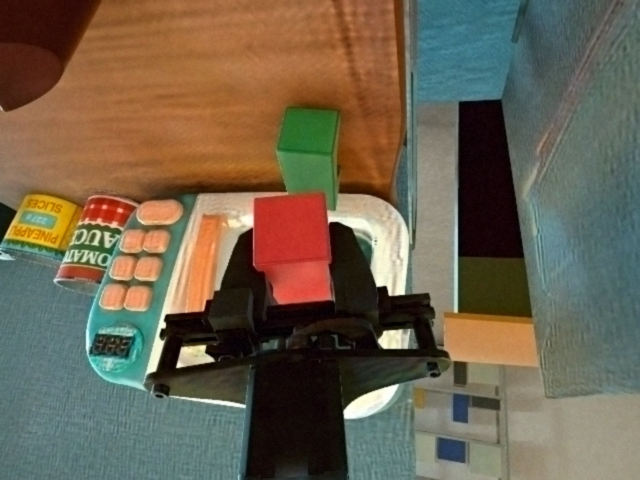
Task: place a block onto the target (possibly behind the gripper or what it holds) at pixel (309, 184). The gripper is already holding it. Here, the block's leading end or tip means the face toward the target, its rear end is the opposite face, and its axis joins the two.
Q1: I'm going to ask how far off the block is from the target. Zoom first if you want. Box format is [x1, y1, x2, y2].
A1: [140, 10, 460, 330]
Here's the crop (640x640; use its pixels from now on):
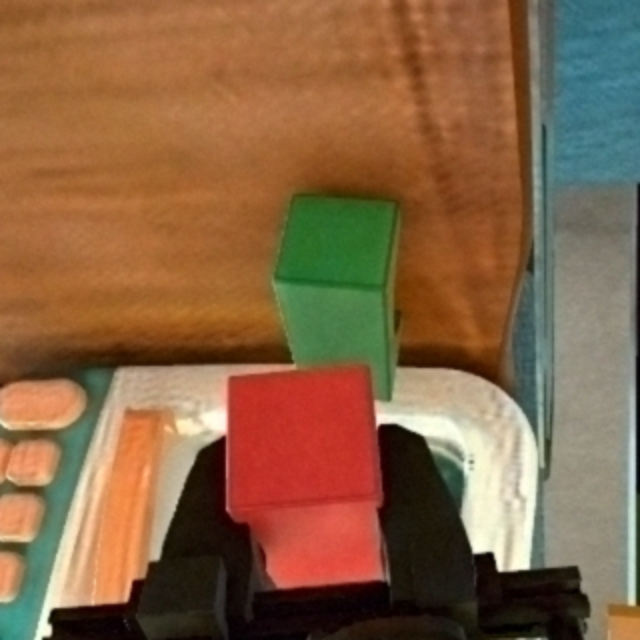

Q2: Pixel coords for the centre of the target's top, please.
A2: (338, 349)

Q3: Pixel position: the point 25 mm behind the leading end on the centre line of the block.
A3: (320, 530)

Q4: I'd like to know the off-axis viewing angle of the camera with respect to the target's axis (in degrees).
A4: 59.2 degrees

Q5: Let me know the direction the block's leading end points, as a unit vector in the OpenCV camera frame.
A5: [-0.07, -0.91, 0.40]

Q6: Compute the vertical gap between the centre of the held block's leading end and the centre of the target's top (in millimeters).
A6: 38.5 mm

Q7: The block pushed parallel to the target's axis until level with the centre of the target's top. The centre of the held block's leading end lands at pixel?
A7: (339, 297)

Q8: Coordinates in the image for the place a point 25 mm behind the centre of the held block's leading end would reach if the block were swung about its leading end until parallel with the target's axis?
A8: (296, 530)

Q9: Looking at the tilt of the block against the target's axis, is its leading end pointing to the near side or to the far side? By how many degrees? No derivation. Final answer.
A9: far side, 2.1 degrees

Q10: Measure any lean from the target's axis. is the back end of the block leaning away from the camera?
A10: no

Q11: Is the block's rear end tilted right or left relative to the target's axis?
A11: right

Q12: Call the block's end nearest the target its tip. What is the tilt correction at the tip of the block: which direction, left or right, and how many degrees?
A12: Right, 12.2°

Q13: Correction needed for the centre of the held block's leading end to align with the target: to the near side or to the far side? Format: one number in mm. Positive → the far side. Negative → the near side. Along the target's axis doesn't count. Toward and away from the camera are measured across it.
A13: 25.4

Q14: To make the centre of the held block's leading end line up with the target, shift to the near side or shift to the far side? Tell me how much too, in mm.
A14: far side, 25.4 mm

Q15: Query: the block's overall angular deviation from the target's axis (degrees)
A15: 12.4 degrees
